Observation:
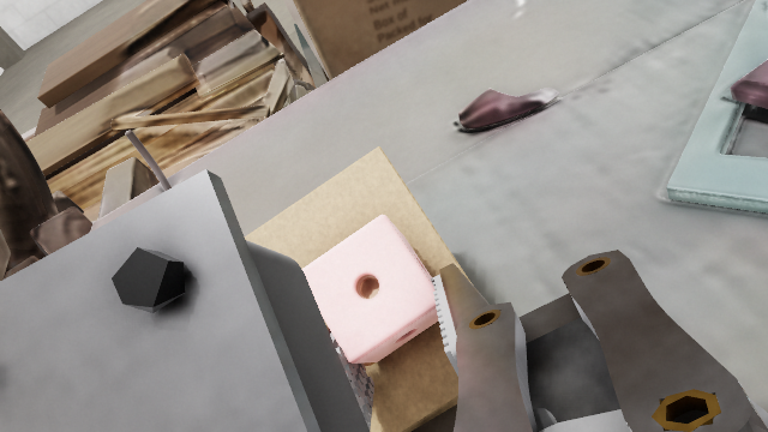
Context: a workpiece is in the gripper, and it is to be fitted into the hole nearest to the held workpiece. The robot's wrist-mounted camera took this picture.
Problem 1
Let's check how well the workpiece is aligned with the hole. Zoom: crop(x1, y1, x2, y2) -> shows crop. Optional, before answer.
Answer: crop(260, 120, 530, 390)
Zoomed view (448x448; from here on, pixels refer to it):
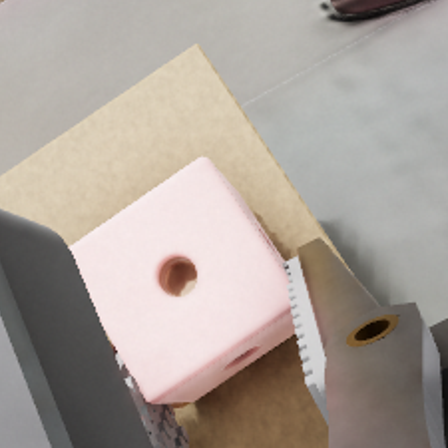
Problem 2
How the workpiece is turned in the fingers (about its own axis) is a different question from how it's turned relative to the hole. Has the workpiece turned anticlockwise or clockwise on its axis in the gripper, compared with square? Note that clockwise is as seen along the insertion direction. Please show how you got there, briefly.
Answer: Across its leading end, its midline runs from (151, 337) to (277, 250)
Square in the fingers, that would run from (146, 328) to (283, 259)
So it's rolled about 8° anticlockwise
Answer: Anticlockwise
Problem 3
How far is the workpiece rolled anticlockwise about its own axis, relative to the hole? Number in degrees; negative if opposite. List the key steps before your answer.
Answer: Across its leading end, its midline runs from (151, 337) to (277, 250)
Matched to the hole, that would run from (150, 336) to (278, 252)
So it's rolled about 1° anticlockwise
Answer: 1
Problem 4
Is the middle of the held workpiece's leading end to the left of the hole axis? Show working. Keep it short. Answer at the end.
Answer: Leading end at (214, 294), hole at (202, 299)
Gap along the axis ≈ 0.3 mm
Pushed straight in, it lands at (214, 294)
Its miss has a component of 12.4 px to the right
Scale that way ≈ 5.09 px/mm
Offset = 12.4 / 5.09 = 2.4 mm
Answer: No
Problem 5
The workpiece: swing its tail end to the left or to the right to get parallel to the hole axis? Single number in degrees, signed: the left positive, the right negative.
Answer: 1
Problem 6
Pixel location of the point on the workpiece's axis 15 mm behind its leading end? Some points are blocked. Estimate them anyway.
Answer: (196, 285)
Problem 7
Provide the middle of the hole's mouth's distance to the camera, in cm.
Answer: 18.1 cm
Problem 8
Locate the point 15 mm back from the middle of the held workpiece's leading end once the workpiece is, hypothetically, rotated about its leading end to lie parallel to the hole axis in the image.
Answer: (195, 286)
